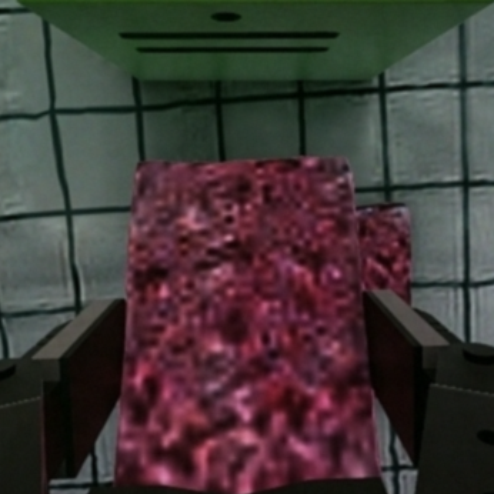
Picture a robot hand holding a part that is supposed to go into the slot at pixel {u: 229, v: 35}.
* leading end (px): (241, 159)
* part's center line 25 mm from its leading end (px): (242, 246)
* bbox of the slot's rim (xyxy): [119, 31, 340, 39]
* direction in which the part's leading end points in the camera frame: [-0.02, -0.95, 0.30]
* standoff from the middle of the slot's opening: 35.7 mm
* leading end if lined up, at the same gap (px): (230, 159)
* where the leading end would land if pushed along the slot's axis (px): (240, 30)

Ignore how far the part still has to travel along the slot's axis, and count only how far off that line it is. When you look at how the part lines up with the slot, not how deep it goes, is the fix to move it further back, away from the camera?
Yes

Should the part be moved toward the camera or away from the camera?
away from the camera

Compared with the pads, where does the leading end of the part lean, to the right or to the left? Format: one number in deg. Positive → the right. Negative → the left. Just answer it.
+1

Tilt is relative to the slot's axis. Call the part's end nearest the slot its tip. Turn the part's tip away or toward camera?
toward

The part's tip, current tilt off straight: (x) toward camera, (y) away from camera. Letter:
y

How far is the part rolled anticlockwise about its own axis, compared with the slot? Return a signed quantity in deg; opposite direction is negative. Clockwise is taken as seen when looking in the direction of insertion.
0

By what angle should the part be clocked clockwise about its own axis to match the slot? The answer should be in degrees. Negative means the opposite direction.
0
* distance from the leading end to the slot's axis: 6.8 mm
